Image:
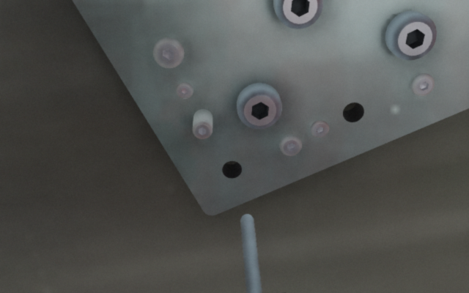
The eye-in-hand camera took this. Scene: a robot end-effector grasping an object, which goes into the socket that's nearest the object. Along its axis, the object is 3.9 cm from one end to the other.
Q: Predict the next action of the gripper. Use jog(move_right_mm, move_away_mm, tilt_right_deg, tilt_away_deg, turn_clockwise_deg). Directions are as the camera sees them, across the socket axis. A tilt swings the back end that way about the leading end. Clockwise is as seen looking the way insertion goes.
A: jog(-3.0, 2.4, 0, -1, 0)
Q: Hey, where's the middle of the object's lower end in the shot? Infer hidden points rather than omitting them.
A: [246, 218]
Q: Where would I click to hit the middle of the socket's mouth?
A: [232, 169]
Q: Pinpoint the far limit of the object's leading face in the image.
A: [247, 224]
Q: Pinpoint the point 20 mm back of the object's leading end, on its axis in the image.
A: [252, 272]
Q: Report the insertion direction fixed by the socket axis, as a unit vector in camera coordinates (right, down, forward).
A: [-0.03, -0.44, 0.90]
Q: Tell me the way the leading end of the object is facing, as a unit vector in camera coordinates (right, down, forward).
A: [-0.04, -0.46, 0.89]
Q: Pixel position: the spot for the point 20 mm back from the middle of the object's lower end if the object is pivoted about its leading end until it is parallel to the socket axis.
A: [251, 271]
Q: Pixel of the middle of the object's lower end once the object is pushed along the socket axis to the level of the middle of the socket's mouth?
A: [241, 162]
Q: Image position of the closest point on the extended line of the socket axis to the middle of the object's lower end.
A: [235, 227]
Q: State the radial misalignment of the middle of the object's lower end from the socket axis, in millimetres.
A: 3.8 mm
